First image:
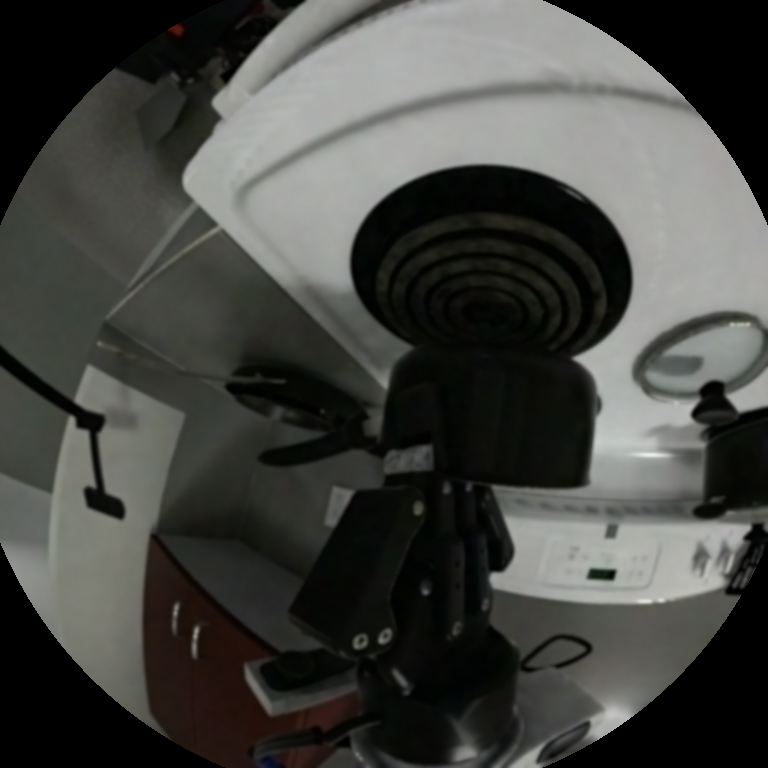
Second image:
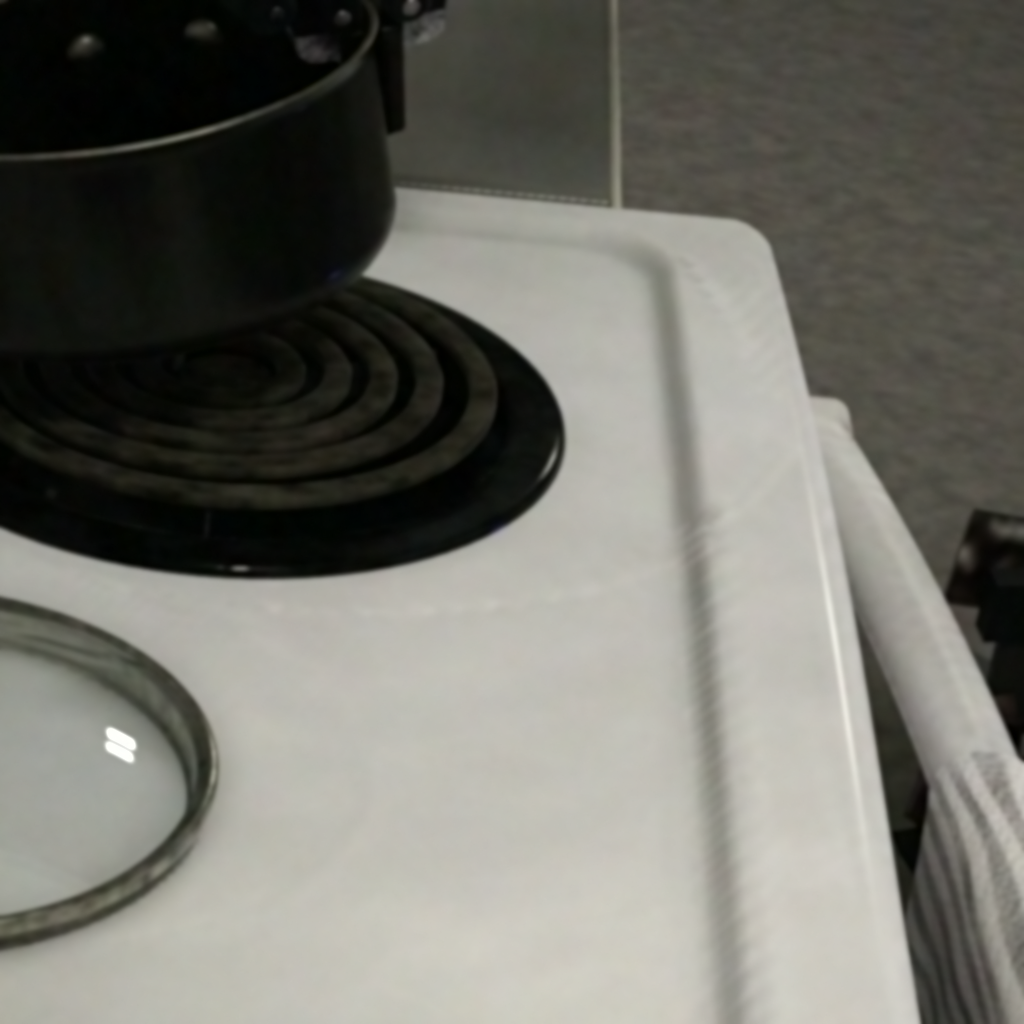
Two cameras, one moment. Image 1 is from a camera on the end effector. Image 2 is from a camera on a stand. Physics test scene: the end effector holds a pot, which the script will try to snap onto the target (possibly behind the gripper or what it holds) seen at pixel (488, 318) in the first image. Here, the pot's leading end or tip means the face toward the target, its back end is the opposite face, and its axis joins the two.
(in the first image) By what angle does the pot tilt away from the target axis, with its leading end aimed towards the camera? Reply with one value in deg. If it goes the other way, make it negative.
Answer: 13
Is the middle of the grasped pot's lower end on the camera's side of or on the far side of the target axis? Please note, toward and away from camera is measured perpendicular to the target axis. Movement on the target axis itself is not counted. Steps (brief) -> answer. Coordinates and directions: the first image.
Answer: The first image: leading end at [495, 369], target at [488, 318]
The second image: leading end at [158, 271], target at [213, 362]
Let g be the gap along the axis, d the offset away from the first image's camera, and s the offset to the right in the first image
s ≈ 6.8 mm
In the first image it looks 32.4 mm out along the axis: 0.81 g + 0.59 d - 0.01 s = 32.4
In the second image it looks -17.0 mm across the axis (right is positive): -0.99 d - 0.16 s = -17.0
Solving: g = 28.4 mm, d = 16.1 mm
Answer: far side
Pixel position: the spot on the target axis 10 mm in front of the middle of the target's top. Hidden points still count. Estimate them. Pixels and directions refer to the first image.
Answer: [487, 331]
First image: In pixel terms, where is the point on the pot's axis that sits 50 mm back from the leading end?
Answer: [486, 445]
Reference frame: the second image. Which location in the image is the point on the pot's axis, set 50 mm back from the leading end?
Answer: [126, 101]
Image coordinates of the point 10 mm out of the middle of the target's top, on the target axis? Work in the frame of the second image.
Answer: [216, 330]
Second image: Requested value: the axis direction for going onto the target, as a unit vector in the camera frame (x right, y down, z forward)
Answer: [-0.10, 0.87, 0.48]
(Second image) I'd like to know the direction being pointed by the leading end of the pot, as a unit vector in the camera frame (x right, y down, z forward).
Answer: [0.13, 0.88, 0.45]
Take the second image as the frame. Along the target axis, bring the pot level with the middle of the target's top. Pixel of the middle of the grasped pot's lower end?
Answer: [151, 363]
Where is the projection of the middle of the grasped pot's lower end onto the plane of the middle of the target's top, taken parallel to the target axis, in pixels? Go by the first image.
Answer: [497, 333]
